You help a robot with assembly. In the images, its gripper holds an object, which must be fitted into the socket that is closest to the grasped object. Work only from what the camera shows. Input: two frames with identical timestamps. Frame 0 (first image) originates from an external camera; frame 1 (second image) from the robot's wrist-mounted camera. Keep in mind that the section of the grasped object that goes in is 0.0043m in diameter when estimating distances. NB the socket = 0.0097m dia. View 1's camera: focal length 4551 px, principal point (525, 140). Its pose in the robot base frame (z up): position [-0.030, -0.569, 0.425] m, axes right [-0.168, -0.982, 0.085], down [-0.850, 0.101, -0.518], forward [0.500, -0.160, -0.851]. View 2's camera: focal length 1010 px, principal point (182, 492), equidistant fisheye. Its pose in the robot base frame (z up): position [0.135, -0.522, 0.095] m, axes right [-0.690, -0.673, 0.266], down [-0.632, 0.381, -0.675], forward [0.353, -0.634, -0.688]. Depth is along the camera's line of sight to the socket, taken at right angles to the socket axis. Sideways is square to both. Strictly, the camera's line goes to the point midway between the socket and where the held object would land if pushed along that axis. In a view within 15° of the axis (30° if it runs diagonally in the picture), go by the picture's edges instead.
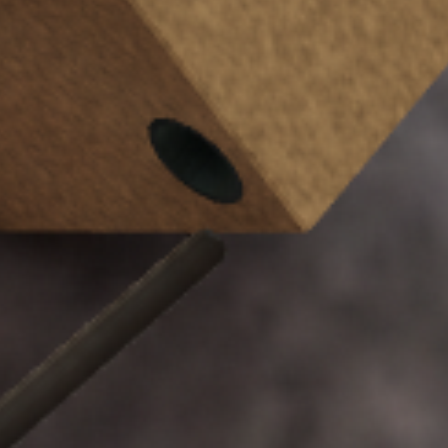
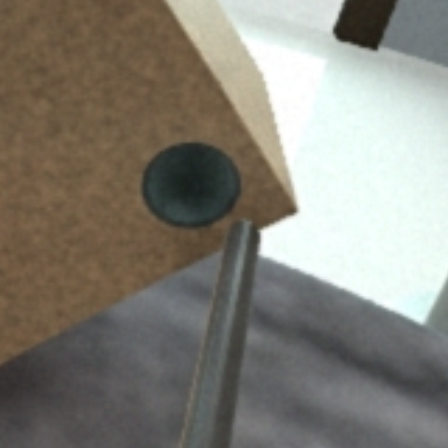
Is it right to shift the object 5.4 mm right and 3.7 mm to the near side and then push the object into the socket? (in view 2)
No. That move goes the wrong way. Swing the object's tail end 10° right, pivoting on its leading end. Shift the object 5.4 mm left and 3.7 mm to the near side. Then push it straight in.
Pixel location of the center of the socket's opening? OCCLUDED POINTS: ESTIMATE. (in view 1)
(195, 161)
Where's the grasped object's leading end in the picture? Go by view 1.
(216, 240)
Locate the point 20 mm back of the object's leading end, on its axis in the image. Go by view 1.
(66, 371)
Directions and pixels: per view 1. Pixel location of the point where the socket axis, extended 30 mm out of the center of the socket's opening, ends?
(8, 379)
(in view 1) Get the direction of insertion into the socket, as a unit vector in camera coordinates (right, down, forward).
[0.56, -0.68, 0.47]
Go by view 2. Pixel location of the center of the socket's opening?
(191, 186)
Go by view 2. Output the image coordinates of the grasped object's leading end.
(244, 231)
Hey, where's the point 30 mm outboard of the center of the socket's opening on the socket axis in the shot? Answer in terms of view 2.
(203, 343)
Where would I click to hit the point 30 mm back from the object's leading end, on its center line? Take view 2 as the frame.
(213, 402)
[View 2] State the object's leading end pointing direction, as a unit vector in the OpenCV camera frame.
[0.14, -0.71, 0.69]
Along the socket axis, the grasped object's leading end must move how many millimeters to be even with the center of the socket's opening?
5.3 mm
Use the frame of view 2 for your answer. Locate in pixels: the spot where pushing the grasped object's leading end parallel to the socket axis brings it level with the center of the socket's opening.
(240, 208)
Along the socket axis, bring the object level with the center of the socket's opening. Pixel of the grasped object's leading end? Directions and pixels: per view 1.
(248, 203)
